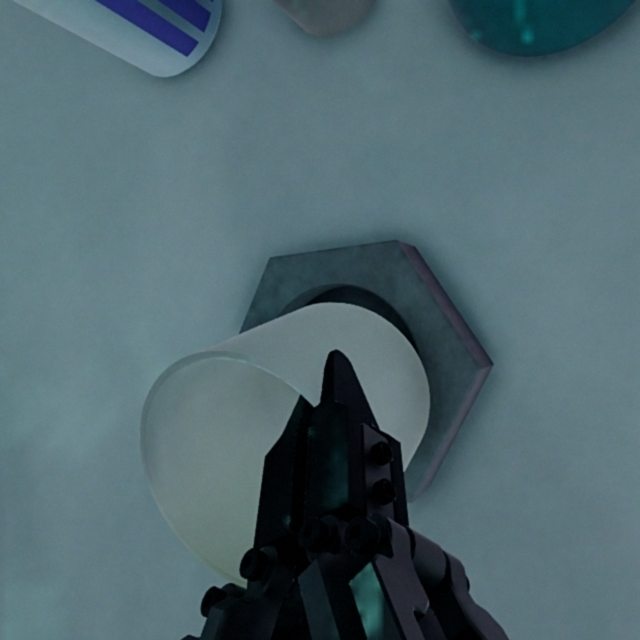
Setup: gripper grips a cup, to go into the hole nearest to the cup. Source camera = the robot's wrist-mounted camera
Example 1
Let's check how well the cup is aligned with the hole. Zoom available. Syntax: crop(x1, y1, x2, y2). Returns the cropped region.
crop(200, 190, 590, 580)
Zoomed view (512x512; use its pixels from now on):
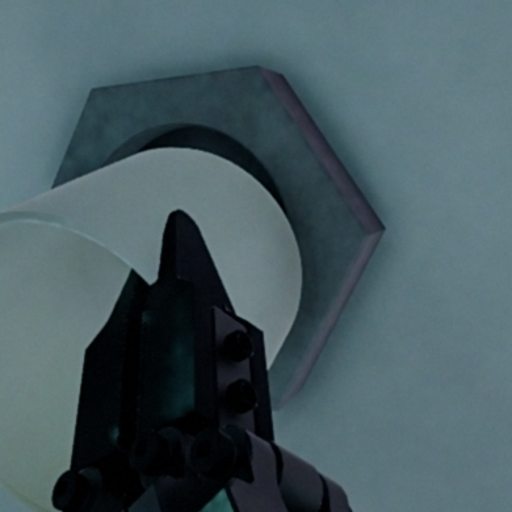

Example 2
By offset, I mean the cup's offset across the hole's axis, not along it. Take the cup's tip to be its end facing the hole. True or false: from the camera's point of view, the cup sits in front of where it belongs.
True

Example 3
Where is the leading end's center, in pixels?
(188, 259)

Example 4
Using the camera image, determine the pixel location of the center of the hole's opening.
(177, 239)

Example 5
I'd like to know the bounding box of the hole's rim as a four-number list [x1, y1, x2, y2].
[81, 123, 290, 355]

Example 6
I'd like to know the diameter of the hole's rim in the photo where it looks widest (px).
234 px

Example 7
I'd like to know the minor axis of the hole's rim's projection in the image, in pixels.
207 px

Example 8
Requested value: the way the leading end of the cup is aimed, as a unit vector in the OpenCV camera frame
[0.44, -0.25, 0.86]

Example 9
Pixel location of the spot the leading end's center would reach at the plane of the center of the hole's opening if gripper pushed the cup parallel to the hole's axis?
(201, 256)

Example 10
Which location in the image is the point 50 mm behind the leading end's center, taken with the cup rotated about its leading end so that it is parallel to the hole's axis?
(105, 282)
